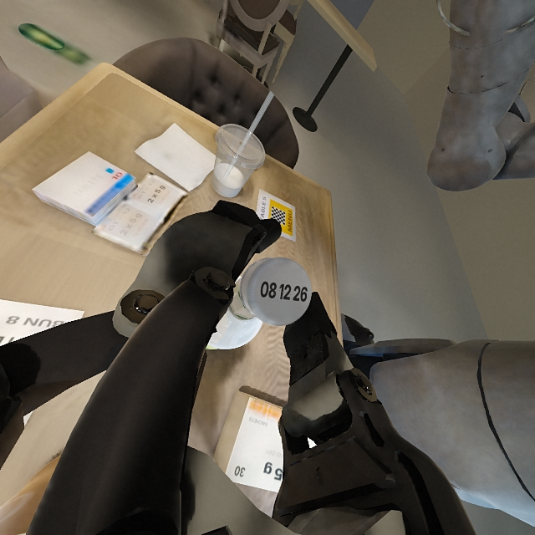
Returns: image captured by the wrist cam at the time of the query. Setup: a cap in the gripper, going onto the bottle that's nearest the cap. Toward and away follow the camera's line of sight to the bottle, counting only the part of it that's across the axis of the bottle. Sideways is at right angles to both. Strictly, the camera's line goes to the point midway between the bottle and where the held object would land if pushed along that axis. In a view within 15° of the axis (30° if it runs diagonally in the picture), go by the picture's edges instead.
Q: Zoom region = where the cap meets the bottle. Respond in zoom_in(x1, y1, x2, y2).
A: zoom_in(210, 230, 310, 330)
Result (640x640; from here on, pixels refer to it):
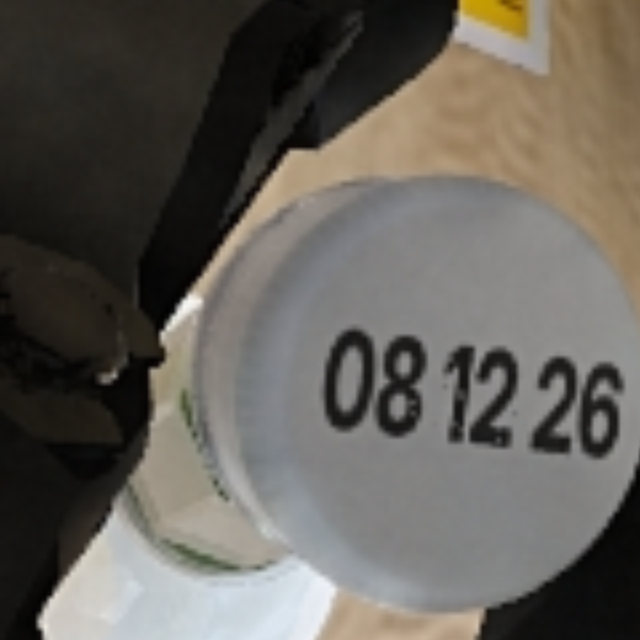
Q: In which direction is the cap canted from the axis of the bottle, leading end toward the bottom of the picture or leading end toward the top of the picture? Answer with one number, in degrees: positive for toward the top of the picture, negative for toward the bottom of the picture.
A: 12
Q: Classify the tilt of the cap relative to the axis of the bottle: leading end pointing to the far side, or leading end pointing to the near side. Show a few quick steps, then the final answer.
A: Leading end at (375, 369)
20 mm back along its center line: (457, 391)
If it were straight, that would be at (505, 295)
The difference has a component of 75.8 px to the near side
At about 11.41 px/mm, that's 75.8 / 11.41 = 6.6 mm
Its tail end leans asin(6.6 / 20) = 19° that way, so its leading end points to the far side
Answer: Far side
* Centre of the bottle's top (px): (298, 404)
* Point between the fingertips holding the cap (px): (394, 332)
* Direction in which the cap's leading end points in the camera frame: [-0.28, 0.03, 0.96]
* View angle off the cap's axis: 17°
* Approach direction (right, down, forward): [-0.46, 0.35, 0.82]
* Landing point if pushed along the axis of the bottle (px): (300, 411)
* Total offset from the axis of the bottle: 0.7 mm
